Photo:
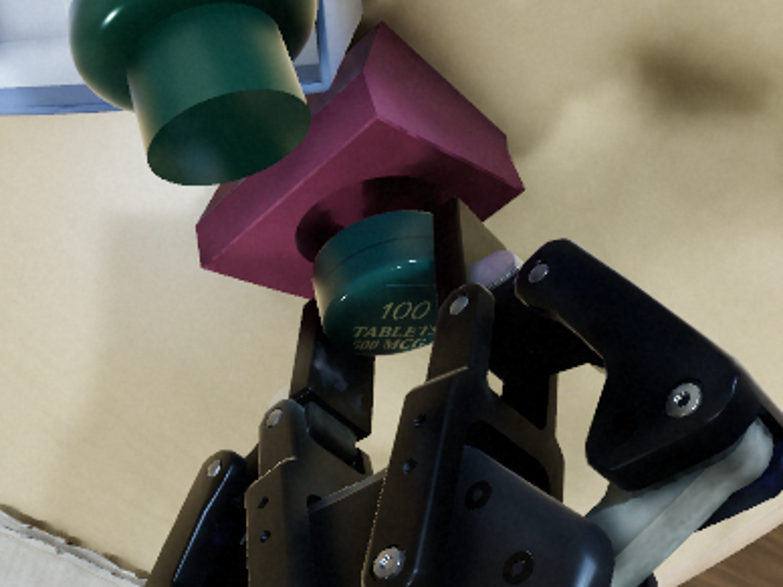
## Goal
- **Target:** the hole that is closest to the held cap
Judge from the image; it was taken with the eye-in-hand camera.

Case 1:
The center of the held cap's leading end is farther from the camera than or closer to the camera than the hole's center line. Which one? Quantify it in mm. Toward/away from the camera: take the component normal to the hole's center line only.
closer, 0.3 mm
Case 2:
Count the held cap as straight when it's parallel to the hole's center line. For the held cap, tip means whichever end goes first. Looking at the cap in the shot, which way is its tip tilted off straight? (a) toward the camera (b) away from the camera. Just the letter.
b
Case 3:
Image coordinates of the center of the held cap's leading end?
(386, 260)
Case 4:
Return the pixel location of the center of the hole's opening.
(373, 226)
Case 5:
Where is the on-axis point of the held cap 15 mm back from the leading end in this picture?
(401, 306)
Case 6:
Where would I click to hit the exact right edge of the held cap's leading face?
(459, 237)
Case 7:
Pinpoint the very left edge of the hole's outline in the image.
(297, 248)
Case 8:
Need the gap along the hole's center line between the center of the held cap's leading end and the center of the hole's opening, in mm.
11.2 mm
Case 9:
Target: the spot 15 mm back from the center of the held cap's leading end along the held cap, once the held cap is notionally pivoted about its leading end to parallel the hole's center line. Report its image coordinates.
(401, 309)
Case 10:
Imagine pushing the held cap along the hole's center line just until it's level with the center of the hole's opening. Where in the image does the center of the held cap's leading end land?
(375, 225)
